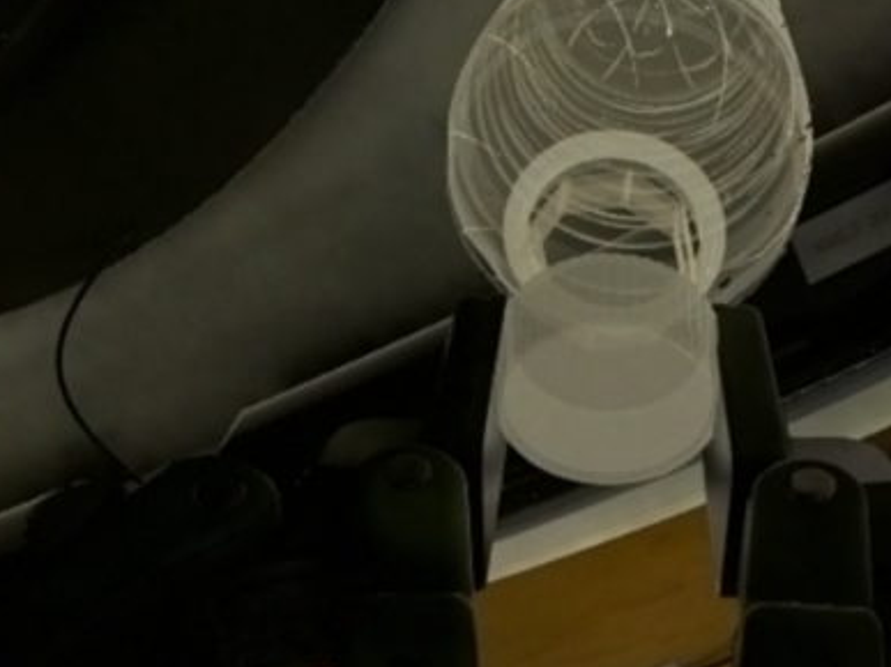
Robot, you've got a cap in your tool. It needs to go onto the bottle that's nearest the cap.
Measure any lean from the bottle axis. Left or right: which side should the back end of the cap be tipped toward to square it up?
Left

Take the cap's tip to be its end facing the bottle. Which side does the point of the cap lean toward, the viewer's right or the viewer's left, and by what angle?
The viewer's left, 5°

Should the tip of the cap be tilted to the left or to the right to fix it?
The tip should be tilted to the right.

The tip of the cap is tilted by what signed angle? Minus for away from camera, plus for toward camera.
+9°

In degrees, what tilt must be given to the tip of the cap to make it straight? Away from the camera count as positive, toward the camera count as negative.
+9°

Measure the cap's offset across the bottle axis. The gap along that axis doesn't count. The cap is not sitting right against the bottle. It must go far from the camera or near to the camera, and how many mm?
Near to the camera, by 6.8 mm.

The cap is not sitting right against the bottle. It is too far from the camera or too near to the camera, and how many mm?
Too far from the camera, by 6.8 mm.

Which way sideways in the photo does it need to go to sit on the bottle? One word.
left

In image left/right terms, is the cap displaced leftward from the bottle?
No
